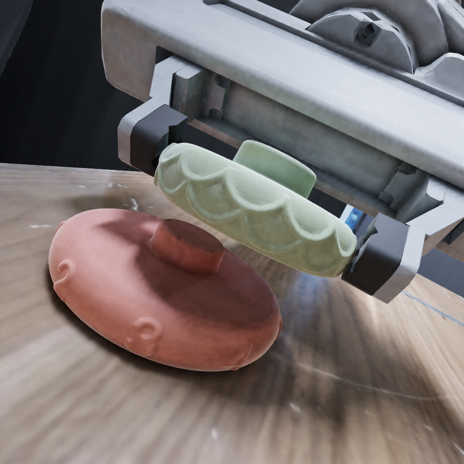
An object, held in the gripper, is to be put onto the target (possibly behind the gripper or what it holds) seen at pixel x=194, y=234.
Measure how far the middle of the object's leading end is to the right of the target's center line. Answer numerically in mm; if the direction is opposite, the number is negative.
14.4
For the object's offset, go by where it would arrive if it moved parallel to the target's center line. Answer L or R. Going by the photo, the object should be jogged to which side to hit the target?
L
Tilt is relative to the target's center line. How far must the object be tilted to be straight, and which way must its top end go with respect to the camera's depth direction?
8 degrees, top end toward the camera
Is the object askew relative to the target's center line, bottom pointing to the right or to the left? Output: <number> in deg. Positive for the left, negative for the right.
1
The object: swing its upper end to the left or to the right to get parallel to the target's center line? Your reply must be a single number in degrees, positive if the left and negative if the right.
1
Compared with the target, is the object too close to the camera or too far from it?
Too close
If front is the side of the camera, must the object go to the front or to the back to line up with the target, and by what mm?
To the back, 12.3 mm.
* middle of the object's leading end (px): [242, 233]
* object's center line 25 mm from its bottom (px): [278, 163]
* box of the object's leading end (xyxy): [153, 189, 328, 282]
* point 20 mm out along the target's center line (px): [218, 184]
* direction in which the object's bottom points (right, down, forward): [-0.46, 0.88, 0.10]
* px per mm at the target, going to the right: 2.8
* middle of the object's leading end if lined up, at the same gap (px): [207, 207]
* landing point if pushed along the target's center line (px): [227, 262]
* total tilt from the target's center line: 8 degrees
